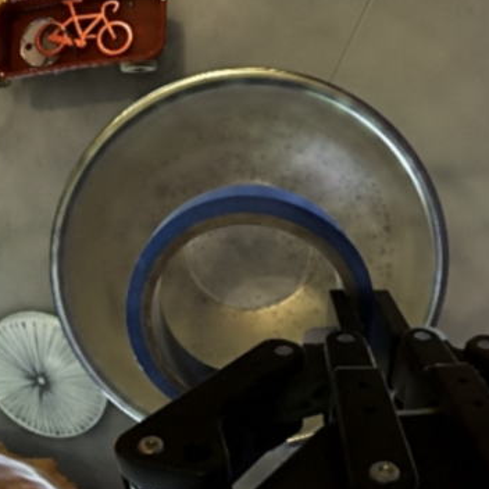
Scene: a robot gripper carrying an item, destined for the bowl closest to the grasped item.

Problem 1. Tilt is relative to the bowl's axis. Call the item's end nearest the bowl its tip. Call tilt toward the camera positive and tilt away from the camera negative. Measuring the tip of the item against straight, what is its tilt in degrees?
+3°

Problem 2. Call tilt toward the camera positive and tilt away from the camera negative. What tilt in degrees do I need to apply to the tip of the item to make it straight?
-3°

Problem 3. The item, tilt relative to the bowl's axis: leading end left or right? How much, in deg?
Right, 2 degrees

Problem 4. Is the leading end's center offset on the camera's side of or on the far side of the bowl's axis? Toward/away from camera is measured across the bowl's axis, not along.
Camera's side
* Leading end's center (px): (248, 298)
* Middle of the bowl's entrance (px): (251, 284)
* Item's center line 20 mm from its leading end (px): (248, 320)
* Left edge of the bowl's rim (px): (62, 299)
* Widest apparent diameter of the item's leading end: 223 px
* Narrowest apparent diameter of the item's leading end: 206 px
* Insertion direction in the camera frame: [-0.07, -0.33, 0.94]
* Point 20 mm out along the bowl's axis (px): (252, 299)
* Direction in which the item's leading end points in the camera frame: [-0.05, -0.39, 0.92]
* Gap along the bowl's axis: 24 mm
